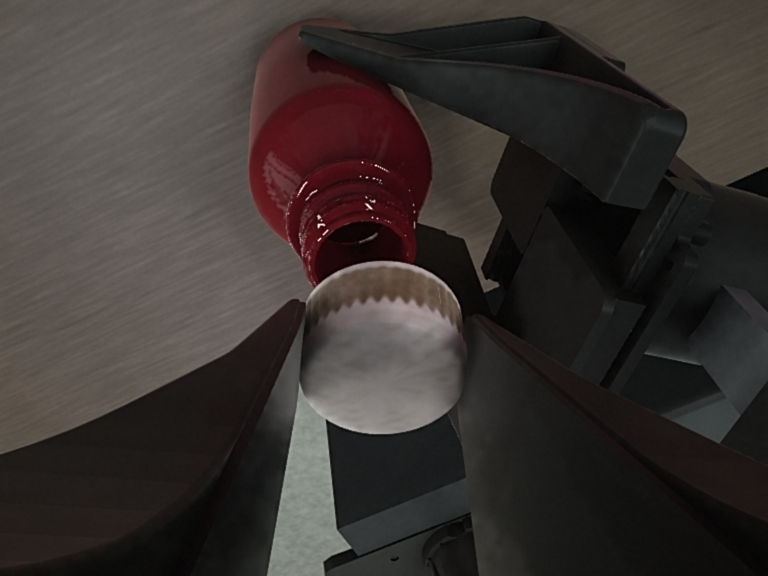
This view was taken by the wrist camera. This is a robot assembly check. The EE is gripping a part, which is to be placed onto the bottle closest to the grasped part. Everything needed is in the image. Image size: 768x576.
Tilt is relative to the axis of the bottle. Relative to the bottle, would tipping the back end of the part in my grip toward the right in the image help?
Yes
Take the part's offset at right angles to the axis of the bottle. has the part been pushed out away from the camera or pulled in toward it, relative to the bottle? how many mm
pulled in toward the camera, 4.0 mm
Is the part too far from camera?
No
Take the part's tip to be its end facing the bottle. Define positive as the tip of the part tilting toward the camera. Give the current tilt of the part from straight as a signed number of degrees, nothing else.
4
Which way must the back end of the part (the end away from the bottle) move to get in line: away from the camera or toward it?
Toward it
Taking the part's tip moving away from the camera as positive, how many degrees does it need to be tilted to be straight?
4°
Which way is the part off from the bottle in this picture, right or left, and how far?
Right, 1.0 mm
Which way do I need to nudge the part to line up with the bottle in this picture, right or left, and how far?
Left, 1.0 mm
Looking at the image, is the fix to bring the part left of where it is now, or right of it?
The fix is to bring it left.
